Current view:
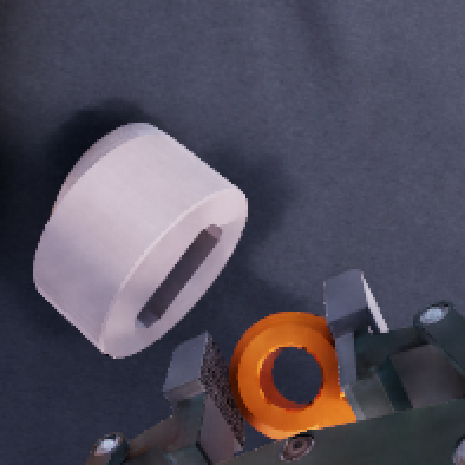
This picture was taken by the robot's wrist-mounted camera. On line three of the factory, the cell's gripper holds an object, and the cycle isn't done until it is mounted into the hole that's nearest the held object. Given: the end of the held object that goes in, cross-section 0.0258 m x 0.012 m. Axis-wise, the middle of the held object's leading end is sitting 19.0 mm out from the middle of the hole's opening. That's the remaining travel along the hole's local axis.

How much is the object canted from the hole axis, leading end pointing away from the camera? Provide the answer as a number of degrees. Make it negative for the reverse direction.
-1

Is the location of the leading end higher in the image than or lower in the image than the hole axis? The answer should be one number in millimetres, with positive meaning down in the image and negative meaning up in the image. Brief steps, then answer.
Leading end at x=246, y=336, hole at x=178, y=277
Gap along the axis ≈ 19.0 mm
Pushed straight in, it lands at x=179, y=280
Its miss has a component of 1.5 px down in the image
Scale that way ≈ 4.74 px/mm
Offset = 1.5 / 4.74 = 0.3 mm
Answer: 0.3

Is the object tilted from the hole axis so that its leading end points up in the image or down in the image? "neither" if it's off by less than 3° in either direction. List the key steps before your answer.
Leading end at x=246, y=336
20 mm back along its center line: x=323, y=397
If it were straight, that would be at x=321, y=398
The difference has a component of 1.6 px up in the image
At about 4.96 px/mm, that's 1.6 / 4.96 = 0.3 mm
Its rear end leans asin(0.3 / 20) = 1° that way, so its leading end points down in the image
Answer: neither

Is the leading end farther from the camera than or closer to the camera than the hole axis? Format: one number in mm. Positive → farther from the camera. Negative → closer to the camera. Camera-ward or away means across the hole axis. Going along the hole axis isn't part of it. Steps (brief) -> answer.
Leading end at x=246, y=336, hole at x=178, y=277
Gap along the axis ≈ 19.0 mm
Pushed straight in, it lands at x=179, y=280
Its miss has a component of 2.3 px farther from the camera
Scale that way ≈ 1.53 px/mm
Offset = 2.3 / 1.53 = 1.5 mm
Answer: 1.5

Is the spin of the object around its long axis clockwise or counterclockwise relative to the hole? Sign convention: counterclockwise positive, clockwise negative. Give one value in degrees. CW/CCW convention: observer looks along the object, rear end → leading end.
3
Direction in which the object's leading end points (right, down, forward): [-0.78, -0.60, 0.16]
